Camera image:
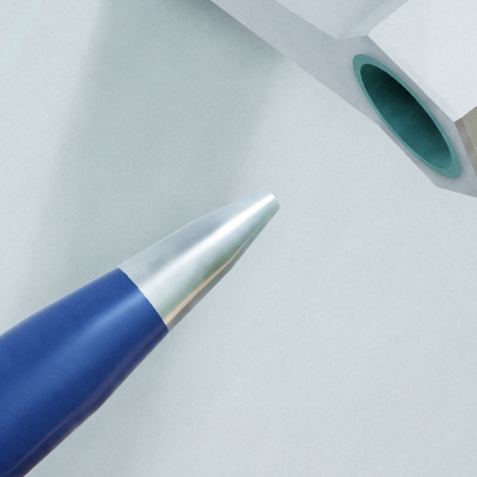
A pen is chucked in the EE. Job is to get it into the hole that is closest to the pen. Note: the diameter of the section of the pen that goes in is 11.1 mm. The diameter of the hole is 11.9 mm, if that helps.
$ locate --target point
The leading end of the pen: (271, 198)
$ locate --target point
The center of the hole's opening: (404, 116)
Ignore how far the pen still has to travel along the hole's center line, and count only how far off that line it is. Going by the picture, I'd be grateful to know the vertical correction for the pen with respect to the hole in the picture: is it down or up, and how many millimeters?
Down, 1.5 mm

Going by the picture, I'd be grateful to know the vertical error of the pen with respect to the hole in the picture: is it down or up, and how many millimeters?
Up, 1.5 mm
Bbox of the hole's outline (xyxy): [360, 63, 451, 169]
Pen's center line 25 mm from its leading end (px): (54, 369)
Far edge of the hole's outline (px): (390, 126)
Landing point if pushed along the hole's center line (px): (393, 103)
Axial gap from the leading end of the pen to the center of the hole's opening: 13.7 mm

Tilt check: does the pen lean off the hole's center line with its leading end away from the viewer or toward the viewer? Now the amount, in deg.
Away, 9.8°

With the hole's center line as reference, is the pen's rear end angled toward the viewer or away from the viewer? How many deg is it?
Toward, 9.8°
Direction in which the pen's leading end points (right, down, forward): [0.79, -0.61, 0.07]
